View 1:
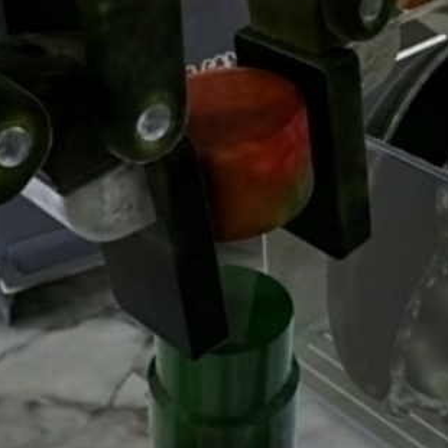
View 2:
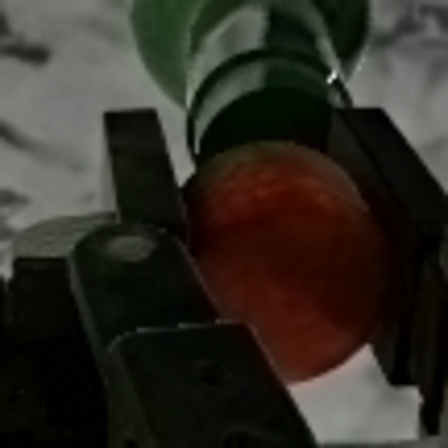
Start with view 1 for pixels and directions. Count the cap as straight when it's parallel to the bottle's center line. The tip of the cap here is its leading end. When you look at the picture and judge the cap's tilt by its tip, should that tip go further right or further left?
The tip should go further left.
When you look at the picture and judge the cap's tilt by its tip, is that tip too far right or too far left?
The tip is too far right.
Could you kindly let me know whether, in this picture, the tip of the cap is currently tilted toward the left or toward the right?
The tip is tilted toward the right.
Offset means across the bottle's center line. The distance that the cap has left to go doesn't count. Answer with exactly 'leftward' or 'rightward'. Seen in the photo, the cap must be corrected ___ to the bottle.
leftward
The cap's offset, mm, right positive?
1.3 mm
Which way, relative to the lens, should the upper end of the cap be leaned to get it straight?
Away from the lens
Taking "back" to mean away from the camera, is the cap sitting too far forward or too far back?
too far back
